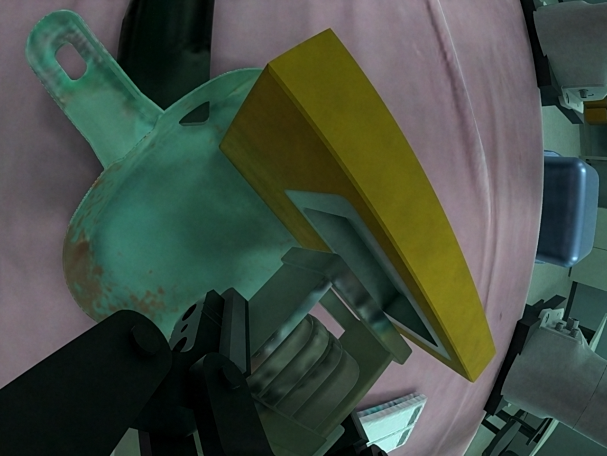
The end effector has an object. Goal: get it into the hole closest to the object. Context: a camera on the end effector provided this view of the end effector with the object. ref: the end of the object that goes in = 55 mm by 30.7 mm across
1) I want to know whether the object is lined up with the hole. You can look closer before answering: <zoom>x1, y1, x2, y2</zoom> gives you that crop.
<zoom>190, 156, 490, 456</zoom>
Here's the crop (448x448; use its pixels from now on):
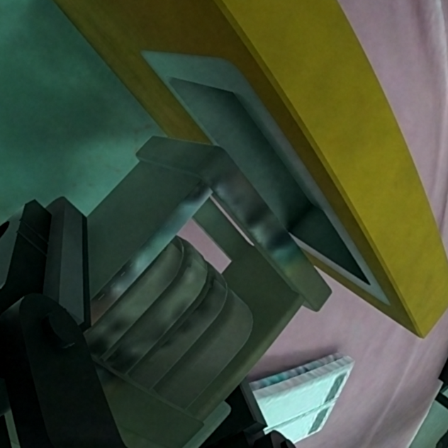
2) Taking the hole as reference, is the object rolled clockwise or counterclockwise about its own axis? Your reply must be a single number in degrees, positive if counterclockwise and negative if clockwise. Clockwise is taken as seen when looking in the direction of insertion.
1
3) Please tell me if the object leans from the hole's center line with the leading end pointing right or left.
left
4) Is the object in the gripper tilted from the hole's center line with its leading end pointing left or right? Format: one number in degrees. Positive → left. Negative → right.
6
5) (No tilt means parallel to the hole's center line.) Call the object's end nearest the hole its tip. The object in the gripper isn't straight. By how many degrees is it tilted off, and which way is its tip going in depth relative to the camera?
9°, tip away from the camera
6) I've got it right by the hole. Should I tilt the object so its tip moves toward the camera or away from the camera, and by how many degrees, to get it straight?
Tip toward the camera, 9°
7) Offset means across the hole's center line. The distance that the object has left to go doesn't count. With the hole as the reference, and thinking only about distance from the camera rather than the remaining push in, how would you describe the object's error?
Further from the camera than the target
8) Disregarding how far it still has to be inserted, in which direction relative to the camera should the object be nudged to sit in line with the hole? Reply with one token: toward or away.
toward
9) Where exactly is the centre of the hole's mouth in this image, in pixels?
(273, 186)
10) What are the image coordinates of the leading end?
(246, 217)
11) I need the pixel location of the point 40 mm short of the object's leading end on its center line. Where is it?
(137, 343)
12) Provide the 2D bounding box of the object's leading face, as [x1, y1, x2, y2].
[150, 133, 335, 293]
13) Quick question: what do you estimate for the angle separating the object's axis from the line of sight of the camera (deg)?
75 deg
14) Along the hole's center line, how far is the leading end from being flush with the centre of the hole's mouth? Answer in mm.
7.1 mm
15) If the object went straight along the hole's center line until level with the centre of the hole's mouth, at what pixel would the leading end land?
(266, 196)
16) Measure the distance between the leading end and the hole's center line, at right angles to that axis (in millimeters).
14.6 mm
